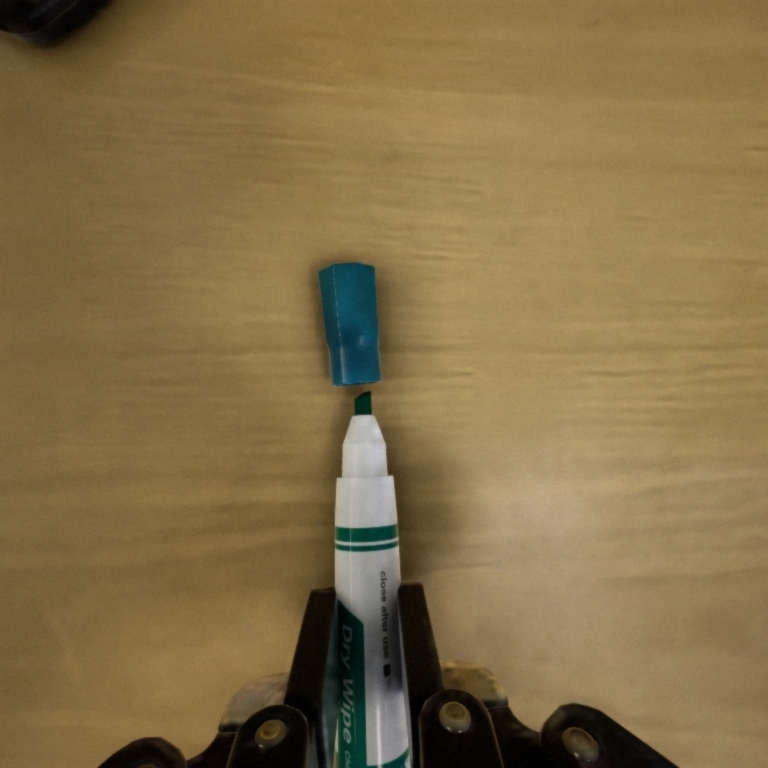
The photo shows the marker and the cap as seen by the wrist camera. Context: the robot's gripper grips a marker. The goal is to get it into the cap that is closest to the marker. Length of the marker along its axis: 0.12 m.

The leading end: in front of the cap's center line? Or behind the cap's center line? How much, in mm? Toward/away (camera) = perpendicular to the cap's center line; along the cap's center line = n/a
Unclear from this view: probably between 15.0 mm in front and 14.0 mm behind. A closer look or another angle would help.
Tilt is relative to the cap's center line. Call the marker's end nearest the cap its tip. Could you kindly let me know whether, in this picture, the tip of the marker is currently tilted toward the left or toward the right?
The tip is tilted toward the right.
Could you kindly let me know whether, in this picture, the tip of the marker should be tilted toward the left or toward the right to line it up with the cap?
The tip should be tilted toward the left.
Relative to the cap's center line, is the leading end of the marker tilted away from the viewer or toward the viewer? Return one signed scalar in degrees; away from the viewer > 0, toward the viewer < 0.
+9.1
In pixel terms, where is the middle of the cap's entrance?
(357,383)
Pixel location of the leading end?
(364,390)
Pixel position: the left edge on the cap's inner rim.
(334,385)
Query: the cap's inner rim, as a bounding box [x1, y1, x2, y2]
[334, 381, 379, 386]
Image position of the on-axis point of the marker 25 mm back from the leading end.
(367,478)
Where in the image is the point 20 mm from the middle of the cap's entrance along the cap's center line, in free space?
(363,453)
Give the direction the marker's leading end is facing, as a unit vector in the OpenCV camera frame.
[-0.04, -0.98, 0.20]
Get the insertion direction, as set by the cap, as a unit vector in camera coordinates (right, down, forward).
[-0.09, -1.00, 0.04]
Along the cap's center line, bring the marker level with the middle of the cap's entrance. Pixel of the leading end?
(363,383)
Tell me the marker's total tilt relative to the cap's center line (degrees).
9.7
